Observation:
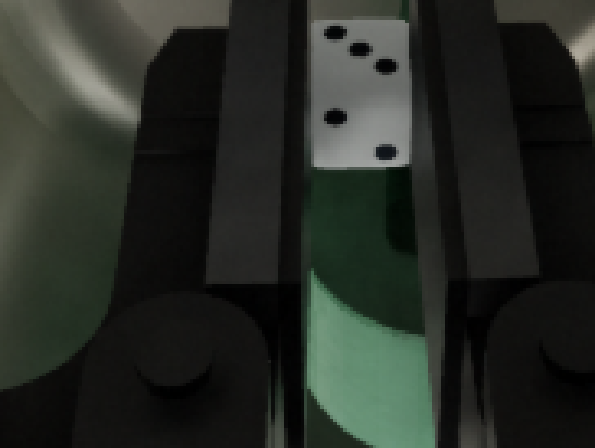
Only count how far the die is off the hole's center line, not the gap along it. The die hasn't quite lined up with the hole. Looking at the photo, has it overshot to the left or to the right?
It has overshot to the left.
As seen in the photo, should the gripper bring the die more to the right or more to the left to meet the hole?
It should bring it more to the right.
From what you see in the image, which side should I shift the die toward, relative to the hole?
The right
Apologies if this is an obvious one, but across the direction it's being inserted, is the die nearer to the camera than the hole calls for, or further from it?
nearer
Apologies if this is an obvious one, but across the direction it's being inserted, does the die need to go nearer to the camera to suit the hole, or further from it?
further
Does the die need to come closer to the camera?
No.
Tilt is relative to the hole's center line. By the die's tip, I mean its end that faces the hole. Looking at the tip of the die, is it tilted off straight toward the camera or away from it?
Toward
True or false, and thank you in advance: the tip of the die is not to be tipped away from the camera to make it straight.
False
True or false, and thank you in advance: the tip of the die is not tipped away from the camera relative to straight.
True
